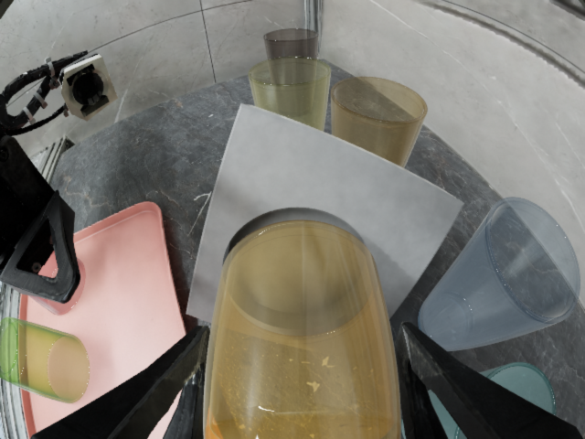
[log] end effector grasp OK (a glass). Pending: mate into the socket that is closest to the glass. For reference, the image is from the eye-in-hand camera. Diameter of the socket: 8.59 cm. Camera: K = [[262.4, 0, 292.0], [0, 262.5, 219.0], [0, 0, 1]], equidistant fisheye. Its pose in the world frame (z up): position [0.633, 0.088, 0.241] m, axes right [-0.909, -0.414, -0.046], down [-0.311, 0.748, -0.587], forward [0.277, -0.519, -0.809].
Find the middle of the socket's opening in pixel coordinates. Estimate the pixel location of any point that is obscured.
(297, 278)
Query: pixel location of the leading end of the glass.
(299, 289)
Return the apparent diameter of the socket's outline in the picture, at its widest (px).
149 px
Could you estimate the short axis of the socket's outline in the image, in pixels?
121 px
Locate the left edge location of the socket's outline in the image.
(223, 277)
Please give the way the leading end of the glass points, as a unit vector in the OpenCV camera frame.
[0.00, -0.45, 0.89]
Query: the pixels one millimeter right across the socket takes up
1.8
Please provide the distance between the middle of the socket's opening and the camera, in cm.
15.0 cm
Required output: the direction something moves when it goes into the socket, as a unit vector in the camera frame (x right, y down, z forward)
[0.01, -0.40, 0.92]
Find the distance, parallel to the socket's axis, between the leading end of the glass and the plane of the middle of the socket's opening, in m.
0.0101 m
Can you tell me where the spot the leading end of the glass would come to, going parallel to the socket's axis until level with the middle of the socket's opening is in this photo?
(299, 278)
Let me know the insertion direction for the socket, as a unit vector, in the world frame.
[0.37, -0.78, -0.51]
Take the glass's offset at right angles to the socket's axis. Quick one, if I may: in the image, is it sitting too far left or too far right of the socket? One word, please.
right
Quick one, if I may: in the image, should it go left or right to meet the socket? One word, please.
left
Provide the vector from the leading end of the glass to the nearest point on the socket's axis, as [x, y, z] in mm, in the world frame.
[1.3, 0.5, 0.2]
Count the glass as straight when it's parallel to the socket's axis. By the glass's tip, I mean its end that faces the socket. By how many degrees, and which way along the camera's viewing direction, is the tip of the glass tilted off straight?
3° toward the camera
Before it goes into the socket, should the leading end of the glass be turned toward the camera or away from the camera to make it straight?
away
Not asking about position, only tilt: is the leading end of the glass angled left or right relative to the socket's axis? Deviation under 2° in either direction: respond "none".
none
